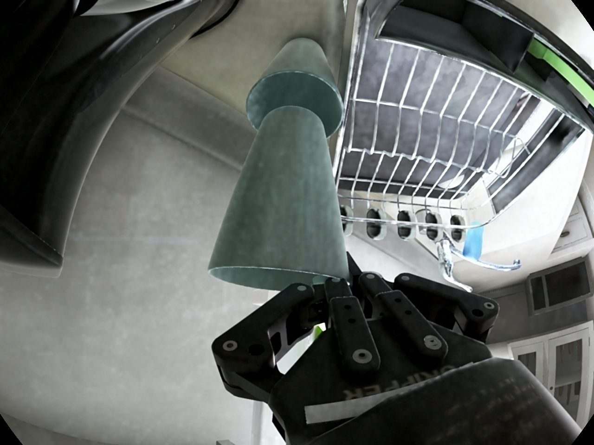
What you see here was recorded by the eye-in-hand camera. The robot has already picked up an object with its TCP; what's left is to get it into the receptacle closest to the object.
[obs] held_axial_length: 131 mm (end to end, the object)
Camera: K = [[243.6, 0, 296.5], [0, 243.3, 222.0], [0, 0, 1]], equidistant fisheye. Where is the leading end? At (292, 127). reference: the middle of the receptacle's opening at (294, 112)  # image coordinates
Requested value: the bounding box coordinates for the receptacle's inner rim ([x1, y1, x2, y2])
[247, 72, 341, 145]
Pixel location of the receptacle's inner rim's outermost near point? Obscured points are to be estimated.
(299, 72)
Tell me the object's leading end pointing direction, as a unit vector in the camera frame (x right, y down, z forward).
[0.07, -0.92, 0.39]
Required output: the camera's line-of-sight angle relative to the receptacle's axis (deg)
37.8
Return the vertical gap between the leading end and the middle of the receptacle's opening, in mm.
15.6
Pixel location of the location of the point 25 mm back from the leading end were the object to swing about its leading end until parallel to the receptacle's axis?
(290, 147)
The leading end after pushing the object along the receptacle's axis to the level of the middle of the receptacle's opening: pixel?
(294, 116)
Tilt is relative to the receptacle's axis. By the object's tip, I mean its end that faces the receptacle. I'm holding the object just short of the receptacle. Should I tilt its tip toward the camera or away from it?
Away from the camera.
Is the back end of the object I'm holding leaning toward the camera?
No.
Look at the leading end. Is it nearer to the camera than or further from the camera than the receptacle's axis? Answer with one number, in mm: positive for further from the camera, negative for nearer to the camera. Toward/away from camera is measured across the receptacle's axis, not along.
4.3
